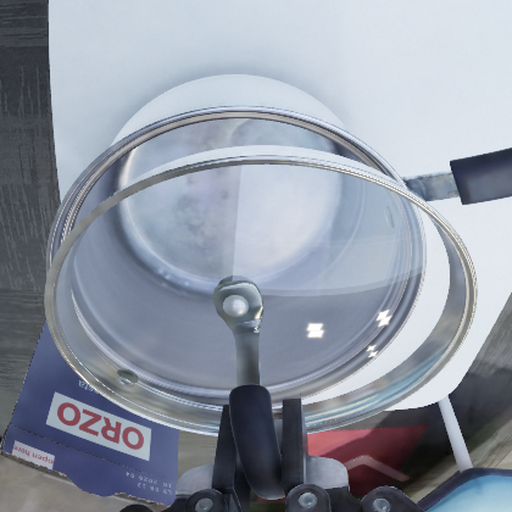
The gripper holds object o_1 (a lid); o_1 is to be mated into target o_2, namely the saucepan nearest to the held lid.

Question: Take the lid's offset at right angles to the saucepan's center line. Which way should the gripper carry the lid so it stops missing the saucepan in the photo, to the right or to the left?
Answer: It should carry it to the left.
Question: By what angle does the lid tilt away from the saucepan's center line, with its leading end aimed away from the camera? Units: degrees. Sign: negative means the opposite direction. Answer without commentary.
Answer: -7
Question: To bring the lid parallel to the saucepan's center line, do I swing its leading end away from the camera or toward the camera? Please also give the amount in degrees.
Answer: away, 7°
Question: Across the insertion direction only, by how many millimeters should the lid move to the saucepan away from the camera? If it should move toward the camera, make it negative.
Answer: +7.5 mm
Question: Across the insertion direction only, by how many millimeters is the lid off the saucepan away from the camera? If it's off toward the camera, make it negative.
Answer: -7.5 mm
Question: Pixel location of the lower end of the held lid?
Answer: (261, 318)
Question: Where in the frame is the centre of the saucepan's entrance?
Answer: (238, 297)
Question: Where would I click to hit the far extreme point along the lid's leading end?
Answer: (267, 409)
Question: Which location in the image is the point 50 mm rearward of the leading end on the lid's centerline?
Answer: (265, 431)
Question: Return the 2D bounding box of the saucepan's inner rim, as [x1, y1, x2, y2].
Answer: [52, 113, 422, 408]
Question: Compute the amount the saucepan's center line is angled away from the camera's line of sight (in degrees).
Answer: 41°
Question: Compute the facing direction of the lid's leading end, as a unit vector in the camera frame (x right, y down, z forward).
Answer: [-0.04, -0.71, 0.71]
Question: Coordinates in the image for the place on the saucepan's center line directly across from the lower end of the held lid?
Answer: (240, 332)
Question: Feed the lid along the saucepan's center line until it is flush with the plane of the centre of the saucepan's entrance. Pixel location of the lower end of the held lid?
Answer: (257, 282)
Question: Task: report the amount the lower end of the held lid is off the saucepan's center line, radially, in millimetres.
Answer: 11.8 mm
